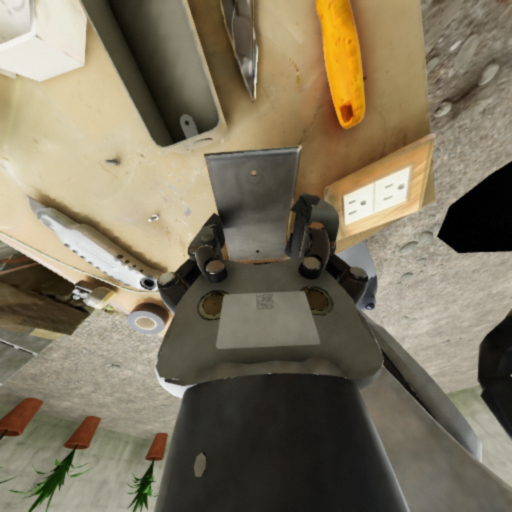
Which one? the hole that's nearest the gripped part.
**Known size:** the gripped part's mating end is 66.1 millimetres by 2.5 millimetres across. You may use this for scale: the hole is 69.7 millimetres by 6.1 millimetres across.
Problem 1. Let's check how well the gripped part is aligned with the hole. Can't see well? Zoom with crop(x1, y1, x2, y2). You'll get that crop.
crop(160, 130, 330, 300)
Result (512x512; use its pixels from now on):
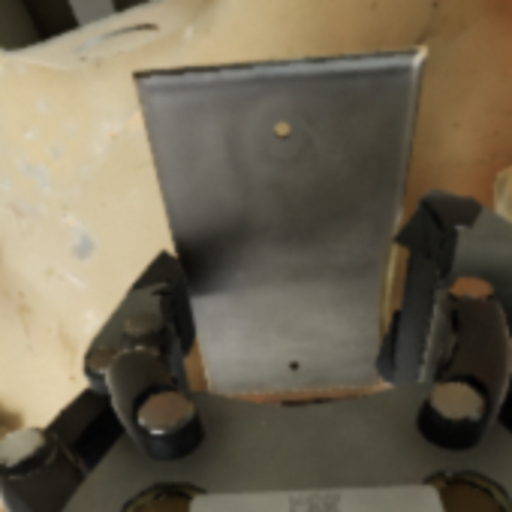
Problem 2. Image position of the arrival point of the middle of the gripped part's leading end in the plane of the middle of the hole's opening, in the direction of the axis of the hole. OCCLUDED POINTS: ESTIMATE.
(294, 396)
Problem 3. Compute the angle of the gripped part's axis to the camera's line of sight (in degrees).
42°
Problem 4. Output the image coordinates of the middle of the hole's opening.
(302, 406)
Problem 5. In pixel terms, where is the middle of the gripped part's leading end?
(294, 390)
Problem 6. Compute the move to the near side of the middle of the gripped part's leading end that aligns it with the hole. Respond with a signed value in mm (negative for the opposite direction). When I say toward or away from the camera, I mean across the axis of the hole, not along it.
+5
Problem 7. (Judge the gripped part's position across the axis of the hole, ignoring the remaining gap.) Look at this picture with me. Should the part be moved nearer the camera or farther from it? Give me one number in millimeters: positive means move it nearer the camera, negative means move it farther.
+5 mm
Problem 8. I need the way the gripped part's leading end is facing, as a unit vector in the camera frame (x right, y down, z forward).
[0.03, 0.69, 0.72]
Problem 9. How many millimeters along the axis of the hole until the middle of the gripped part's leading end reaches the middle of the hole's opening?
4 mm
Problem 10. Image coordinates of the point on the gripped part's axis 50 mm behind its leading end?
(290, 284)
